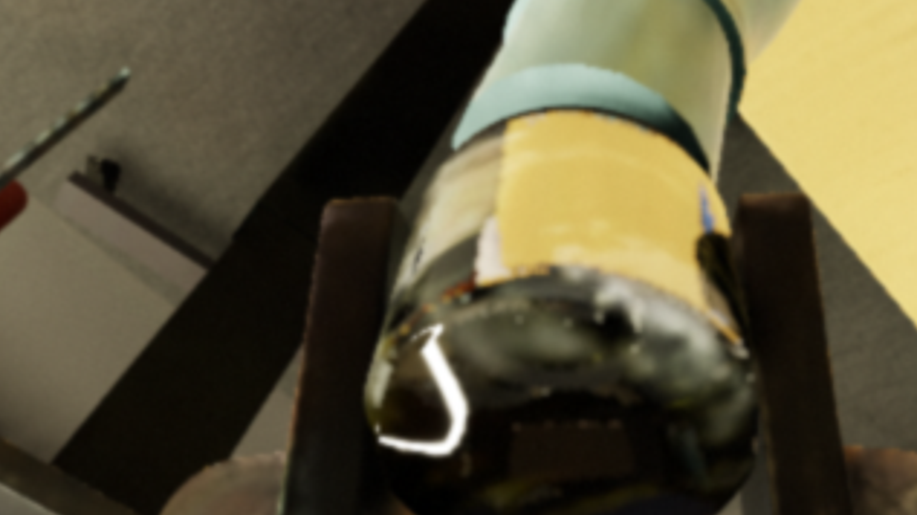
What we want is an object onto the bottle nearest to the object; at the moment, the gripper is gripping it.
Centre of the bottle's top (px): (580, 185)
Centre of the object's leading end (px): (572, 240)
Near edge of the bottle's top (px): (620, 73)
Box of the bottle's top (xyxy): [450, 64, 711, 287]
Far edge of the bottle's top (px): (546, 279)
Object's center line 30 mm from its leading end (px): (571, 419)
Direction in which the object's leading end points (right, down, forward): [-0.05, -0.56, 0.83]
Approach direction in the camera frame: [0.17, -0.60, 0.78]
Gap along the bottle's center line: 3.8 mm
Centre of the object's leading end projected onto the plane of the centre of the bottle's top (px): (579, 222)
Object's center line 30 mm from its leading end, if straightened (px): (506, 428)
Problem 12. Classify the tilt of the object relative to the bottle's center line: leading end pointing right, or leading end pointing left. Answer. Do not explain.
Left
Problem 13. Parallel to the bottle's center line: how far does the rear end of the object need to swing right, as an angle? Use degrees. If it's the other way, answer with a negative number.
-10.6
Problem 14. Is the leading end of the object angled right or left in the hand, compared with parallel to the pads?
Left
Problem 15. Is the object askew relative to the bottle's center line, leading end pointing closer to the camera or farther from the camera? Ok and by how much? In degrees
Farther, 6.9°
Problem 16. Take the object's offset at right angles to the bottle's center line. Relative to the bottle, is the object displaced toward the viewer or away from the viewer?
Away from the viewer
